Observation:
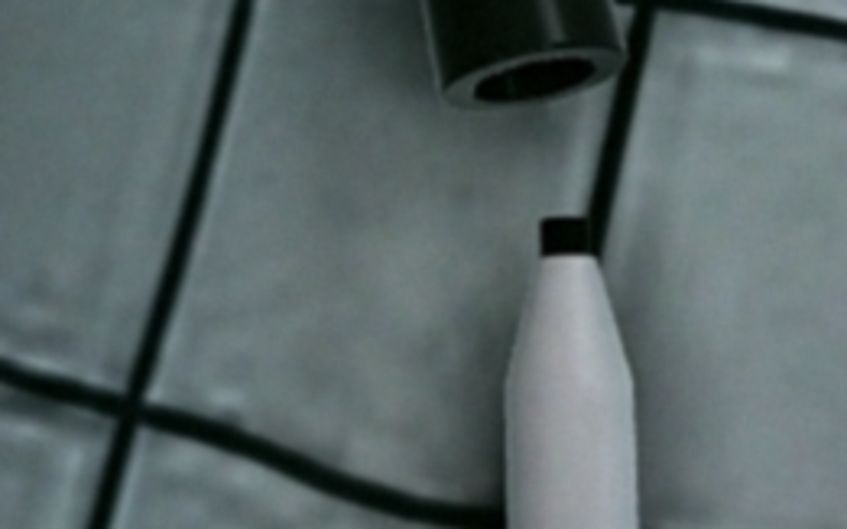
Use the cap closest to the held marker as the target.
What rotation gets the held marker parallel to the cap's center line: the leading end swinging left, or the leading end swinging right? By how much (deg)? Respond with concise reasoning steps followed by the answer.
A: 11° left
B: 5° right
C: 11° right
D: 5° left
Leading end at (564, 219)
20 mm back along its center line: (571, 474)
If it were straight, that would be at (618, 468)
The difference has a component of 47.9 px left
At about 12.91 px/mm, that's 47.9 / 12.91 = 3.7 mm
Its tail end leans asin(3.7 / 20) = 11° that way, so its leading end points right
So: A

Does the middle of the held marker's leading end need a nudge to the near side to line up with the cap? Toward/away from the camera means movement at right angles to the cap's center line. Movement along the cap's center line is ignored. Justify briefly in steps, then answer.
Leading end at (564, 219), cap at (534, 80)
Gap along the axis ≈ 12.2 mm
Pushed straight in, it lands at (532, 75)
Its miss has a component of 5.6 px to the near side
Scale that way ≈ 3.37 px/mm
Offset = 5.6 / 3.37 = 1.7 mm
So: No

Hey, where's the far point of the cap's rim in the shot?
(537, 96)

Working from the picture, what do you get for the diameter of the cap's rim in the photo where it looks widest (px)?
124

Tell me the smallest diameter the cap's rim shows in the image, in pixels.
34

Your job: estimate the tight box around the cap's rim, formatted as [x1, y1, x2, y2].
[473, 58, 594, 101]

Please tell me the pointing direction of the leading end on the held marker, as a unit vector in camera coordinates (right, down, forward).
[-0.03, -0.99, 0.16]

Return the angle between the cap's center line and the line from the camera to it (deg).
74

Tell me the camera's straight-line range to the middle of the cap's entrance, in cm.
13.1 cm
